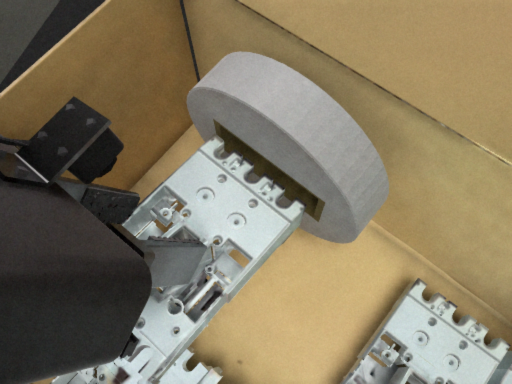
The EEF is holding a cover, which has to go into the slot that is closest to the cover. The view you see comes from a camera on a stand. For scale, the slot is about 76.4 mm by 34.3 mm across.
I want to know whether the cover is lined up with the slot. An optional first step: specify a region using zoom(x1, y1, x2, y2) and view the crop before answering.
zoom(210, 80, 390, 260)
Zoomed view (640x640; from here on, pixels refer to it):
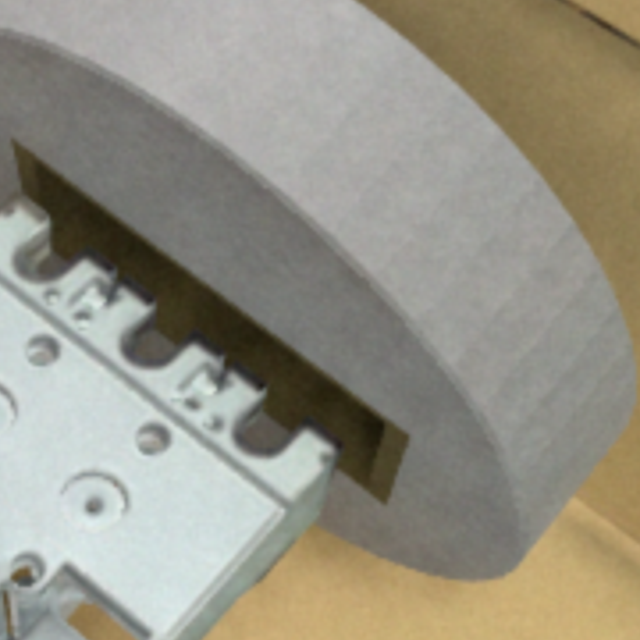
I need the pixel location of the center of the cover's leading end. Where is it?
(171, 354)
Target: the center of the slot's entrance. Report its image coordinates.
(203, 326)
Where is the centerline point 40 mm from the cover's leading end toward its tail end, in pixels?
(22, 507)
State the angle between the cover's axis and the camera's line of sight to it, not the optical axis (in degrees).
68.1 deg
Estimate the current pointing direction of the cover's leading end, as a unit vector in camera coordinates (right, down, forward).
[0.65, -0.68, 0.35]
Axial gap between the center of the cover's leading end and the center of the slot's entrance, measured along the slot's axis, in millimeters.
4 mm
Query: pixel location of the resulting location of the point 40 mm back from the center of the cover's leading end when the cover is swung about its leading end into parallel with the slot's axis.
(26, 517)
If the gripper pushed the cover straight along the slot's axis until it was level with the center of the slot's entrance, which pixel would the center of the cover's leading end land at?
(186, 337)
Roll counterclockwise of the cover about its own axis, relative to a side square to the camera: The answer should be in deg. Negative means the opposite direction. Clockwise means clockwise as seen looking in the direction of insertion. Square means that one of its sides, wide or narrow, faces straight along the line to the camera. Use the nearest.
+16.1
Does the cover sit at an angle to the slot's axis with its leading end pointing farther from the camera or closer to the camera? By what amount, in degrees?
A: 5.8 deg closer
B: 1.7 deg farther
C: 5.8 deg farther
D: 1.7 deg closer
C
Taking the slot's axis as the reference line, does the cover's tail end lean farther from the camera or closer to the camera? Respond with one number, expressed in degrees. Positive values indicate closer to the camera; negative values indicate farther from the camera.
+5.8
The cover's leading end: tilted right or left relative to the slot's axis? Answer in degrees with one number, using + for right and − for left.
+2.1
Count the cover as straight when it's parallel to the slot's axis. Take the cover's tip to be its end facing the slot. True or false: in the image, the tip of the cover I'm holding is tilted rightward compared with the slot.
True
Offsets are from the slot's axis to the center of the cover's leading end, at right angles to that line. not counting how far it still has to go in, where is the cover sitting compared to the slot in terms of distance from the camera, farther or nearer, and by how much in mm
farther, 12 mm
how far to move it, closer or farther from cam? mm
closer, 12 mm
